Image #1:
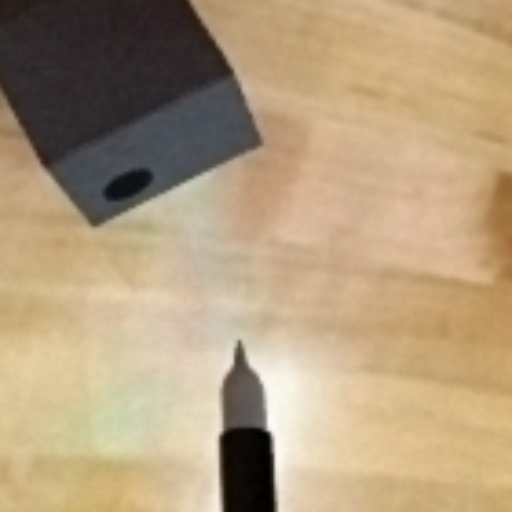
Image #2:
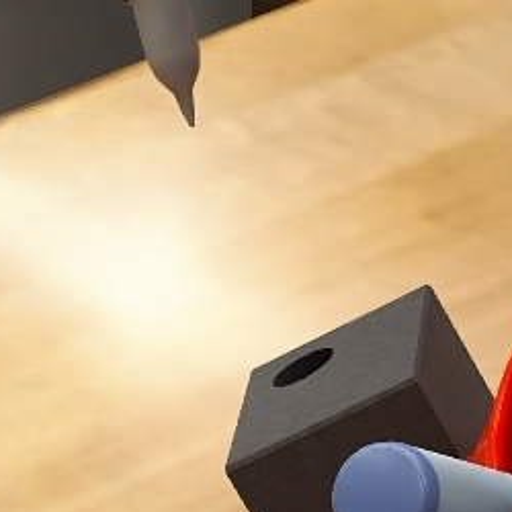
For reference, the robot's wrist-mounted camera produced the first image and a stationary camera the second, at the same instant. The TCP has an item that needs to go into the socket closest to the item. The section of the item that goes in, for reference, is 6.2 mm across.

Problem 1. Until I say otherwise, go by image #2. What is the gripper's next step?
Tilt the item's rear end 15° to the left and 17° nearer to the camera, pivoting on its leading end. Shift the item 0.3 cm to the left and 0.5 cm further from the camera. Then slide it straight in.
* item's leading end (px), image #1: (239, 341)
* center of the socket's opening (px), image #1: (128, 185)
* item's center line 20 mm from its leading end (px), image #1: (247, 471)
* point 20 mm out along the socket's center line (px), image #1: (186, 292)
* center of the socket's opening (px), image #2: (302, 367)
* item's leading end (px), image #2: (192, 126)
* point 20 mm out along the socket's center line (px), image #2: (217, 220)
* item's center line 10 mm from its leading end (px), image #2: (169, 39)
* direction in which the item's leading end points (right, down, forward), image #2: [0.26, 0.97, 0.02]
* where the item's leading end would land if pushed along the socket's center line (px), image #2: (330, 364)
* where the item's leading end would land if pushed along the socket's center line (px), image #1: (143, 163)
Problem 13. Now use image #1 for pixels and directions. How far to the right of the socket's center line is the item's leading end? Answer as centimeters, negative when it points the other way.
0.4
